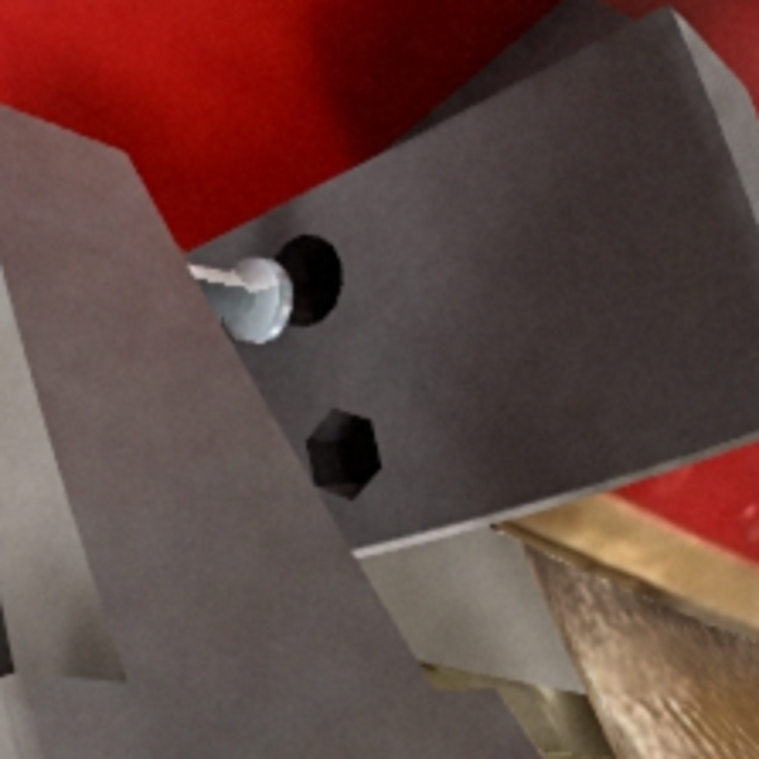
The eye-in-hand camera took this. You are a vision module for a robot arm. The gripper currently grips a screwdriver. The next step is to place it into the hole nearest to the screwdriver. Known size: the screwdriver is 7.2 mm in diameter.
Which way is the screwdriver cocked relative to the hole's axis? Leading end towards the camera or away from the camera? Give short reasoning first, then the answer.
Leading end at (265,301)
10 mm back along its center line: (175,285)
If it were straight, that would be at (183,288)
The difference has a component of 8.4 px away from the camera
At about 8.99 px/mm, that's 8.4 / 8.99 = 0.9 mm
Its rear end leans asin(0.9 / 10) = 5° that way, so its leading end points towards the camera
Final answer: towards
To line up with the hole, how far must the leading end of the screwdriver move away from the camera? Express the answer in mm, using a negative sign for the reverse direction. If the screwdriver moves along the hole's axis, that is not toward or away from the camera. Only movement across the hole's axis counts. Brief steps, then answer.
Leading end at (265,301), hole at (304,280)
Gap along the axis ≈ 0.3 mm
Pushed straight in, it lands at (267,301)
Its miss has a component of 33.0 px away from the camera
Scale that way ≈ 9.18 px/mm
Offset = 33.0 / 9.18 = 3.6 mm
Final answer: -3.6
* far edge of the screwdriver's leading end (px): (237,296)
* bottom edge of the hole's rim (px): (296,327)
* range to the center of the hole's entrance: 8.5 cm
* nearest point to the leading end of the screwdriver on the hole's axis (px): (302,280)
